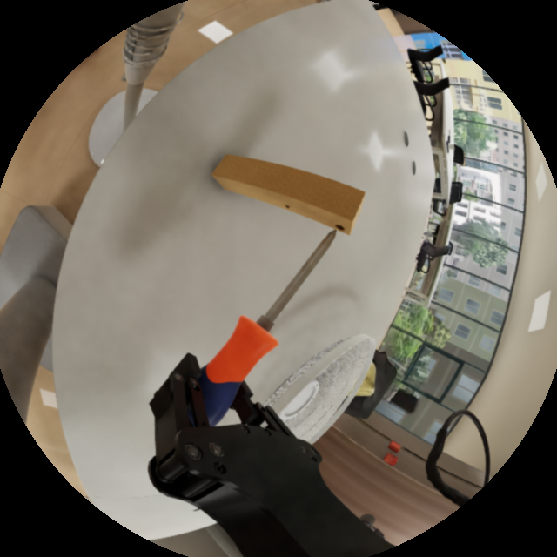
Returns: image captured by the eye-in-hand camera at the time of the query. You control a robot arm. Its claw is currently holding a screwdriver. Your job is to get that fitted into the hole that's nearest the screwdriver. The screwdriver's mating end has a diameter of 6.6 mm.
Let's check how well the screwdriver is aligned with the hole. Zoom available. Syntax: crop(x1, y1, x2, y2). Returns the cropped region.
crop(280, 190, 380, 290)
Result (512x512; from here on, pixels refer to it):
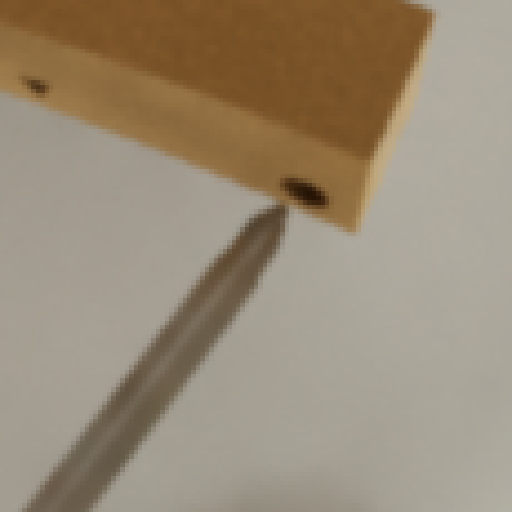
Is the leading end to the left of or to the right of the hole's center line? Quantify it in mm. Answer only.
1.7 mm left
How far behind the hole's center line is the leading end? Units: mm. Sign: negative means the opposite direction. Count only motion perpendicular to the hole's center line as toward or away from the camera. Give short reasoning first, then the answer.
Leading end at (284, 207), hole at (304, 192)
Gap along the axis ≈ 4.1 mm
Pushed straight in, it lands at (296, 182)
Its miss has a component of 5.2 px toward the viewer
Scale that way ≈ 2.66 px/mm
Offset = 5.2 / 2.66 = 2.0 mm
So: -2.0
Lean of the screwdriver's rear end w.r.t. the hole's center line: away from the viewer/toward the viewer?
toward
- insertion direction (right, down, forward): [0.47, -0.88, 0.02]
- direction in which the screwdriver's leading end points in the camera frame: [0.61, -0.77, 0.18]
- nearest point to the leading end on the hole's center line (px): (292, 217)
